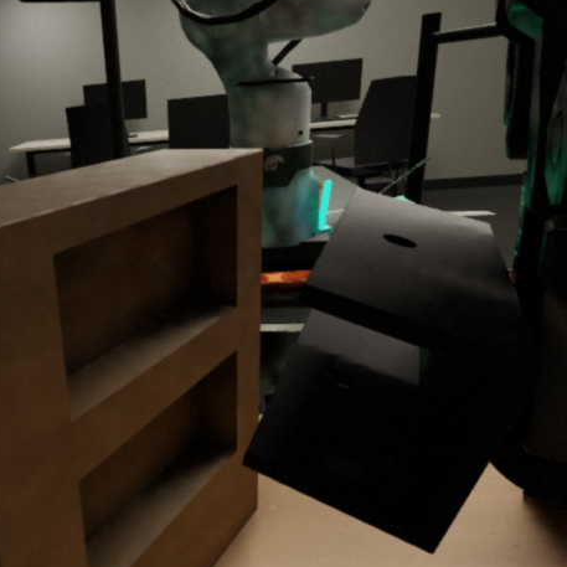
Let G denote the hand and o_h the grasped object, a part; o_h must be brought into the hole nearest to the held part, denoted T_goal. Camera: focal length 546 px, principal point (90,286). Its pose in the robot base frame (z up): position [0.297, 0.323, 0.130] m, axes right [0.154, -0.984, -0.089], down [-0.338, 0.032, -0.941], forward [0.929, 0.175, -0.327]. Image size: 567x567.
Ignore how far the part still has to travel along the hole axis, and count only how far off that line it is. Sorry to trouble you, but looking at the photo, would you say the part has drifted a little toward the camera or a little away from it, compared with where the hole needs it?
toward
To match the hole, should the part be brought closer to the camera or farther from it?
Farther
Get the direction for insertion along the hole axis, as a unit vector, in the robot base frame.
[0.53, 0.85, 0.00]
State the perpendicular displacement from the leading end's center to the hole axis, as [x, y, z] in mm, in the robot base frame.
[0.0, 0.0, -2.8]
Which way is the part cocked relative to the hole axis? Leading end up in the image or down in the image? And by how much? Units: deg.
9.3 degrees up
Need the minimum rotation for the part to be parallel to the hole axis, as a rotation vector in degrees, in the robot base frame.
[-13, 8, -11]
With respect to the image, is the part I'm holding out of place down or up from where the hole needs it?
up
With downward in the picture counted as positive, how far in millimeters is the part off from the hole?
-3 mm
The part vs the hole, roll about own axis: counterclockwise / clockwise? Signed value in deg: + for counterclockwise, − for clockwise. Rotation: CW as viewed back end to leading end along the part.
-1.4
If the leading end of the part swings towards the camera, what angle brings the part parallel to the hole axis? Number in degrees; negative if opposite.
-16.1
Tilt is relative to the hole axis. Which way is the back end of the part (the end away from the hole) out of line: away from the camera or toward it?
Away from the camera
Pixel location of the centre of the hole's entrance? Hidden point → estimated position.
(166,285)
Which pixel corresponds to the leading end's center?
(309,299)
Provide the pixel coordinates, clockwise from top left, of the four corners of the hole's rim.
(51,251), (237,184), (237,307), (71,422)
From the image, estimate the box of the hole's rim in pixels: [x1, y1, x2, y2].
[51, 184, 237, 422]
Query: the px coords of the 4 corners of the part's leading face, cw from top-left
(356,187), (311,309), (240,464), (304,279)
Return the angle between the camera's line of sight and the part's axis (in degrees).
87.9
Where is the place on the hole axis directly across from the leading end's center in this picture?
(309,311)
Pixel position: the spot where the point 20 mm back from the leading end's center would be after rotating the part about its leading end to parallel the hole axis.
(414,316)
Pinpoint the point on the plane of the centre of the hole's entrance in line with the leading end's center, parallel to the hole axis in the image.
(166,275)
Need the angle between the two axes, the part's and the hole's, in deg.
18.6
